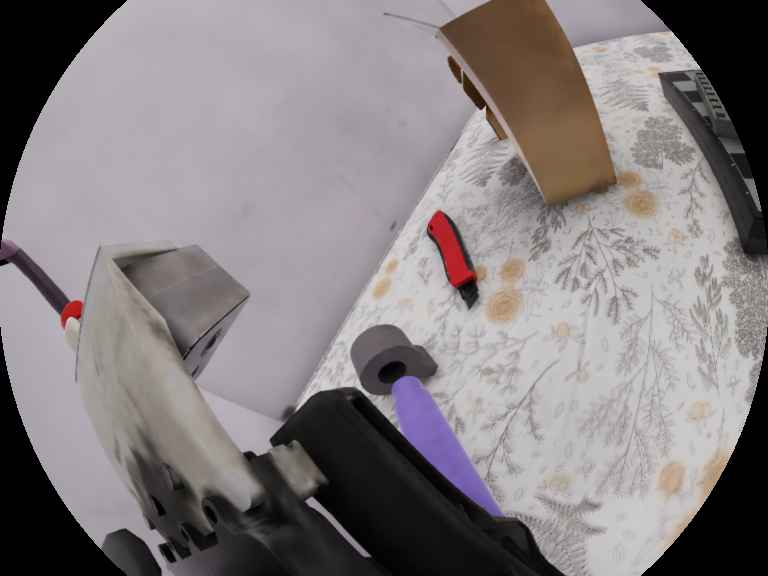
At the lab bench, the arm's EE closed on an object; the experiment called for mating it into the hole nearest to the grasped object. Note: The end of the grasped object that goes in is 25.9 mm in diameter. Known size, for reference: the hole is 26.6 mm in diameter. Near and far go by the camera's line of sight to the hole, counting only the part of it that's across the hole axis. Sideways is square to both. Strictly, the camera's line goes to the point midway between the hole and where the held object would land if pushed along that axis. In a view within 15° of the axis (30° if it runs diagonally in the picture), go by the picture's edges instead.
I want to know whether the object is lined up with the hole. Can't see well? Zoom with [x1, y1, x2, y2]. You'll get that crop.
[320, 320, 500, 500]
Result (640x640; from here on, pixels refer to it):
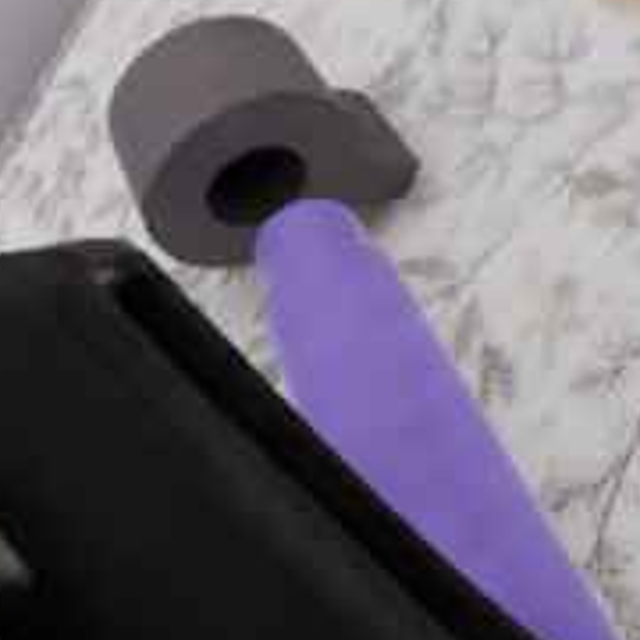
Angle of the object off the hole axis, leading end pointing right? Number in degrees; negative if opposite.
4
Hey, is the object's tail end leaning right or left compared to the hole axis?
left
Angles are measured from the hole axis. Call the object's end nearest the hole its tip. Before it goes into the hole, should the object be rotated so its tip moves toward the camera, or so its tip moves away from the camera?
It should be rotated so its tip moves toward the camera.
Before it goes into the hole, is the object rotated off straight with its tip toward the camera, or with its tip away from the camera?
It's rotated with its tip away from the camera.
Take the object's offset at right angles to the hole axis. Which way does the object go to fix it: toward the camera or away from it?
Away from the camera, 3.5 mm.
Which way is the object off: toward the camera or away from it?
Toward the camera, 3.5 mm.
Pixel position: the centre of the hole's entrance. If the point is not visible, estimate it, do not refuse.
(257, 187)
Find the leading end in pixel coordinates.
(306, 239)
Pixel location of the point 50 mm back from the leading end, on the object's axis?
(378, 397)
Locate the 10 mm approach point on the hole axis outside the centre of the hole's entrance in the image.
(272, 214)
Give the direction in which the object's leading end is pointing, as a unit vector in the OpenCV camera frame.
[-0.21, -0.30, 0.93]
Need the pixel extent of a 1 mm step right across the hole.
4.0
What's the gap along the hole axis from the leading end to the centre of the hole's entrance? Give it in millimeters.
24.5 mm
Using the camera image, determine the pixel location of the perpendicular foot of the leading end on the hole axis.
(296, 255)
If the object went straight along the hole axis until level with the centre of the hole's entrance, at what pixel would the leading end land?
(265, 172)
